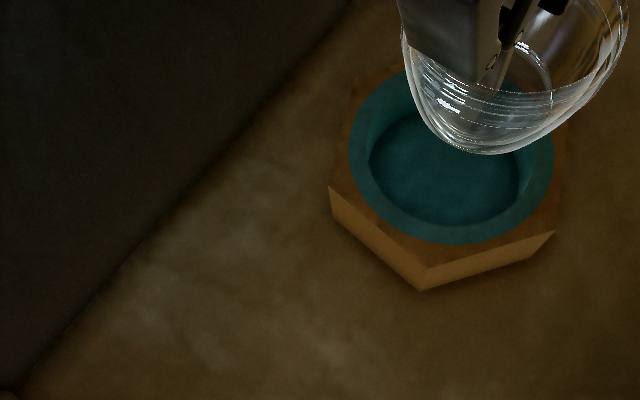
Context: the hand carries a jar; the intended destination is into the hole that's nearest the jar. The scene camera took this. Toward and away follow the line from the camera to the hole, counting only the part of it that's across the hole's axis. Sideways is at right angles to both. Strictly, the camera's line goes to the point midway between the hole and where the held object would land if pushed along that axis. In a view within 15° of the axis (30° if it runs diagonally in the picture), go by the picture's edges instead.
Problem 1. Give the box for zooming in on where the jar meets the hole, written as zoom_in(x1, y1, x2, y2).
zoom_in(280, 0, 640, 360)
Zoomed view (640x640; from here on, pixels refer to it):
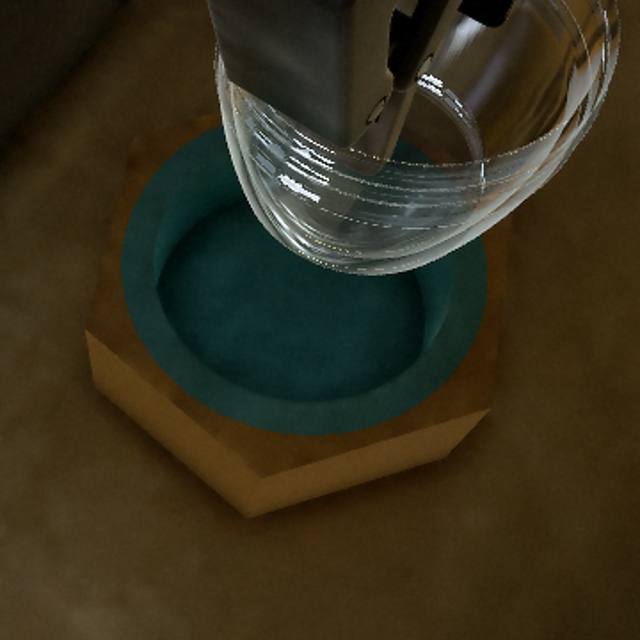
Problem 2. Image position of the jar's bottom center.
(360, 171)
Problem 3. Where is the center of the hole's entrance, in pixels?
(301, 262)
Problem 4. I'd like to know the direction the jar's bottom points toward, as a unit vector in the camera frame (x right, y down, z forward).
[0.05, 0.38, 0.92]
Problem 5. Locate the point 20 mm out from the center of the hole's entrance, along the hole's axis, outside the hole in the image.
(311, 228)
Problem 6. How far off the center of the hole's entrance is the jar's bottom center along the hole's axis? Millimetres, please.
12 mm
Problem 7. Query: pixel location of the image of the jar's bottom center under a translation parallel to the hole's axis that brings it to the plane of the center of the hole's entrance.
(352, 193)
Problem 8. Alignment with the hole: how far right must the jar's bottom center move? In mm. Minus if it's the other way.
-8
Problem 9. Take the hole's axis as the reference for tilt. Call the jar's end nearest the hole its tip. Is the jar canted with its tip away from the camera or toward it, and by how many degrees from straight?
Tip toward the camera, 2°
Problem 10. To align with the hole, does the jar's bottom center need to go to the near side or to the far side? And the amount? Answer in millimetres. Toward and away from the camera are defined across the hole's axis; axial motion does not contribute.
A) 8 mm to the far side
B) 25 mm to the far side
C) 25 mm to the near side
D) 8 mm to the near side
C
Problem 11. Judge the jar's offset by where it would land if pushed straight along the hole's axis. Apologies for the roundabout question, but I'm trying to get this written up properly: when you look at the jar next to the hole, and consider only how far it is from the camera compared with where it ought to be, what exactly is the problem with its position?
It's too far from the camera
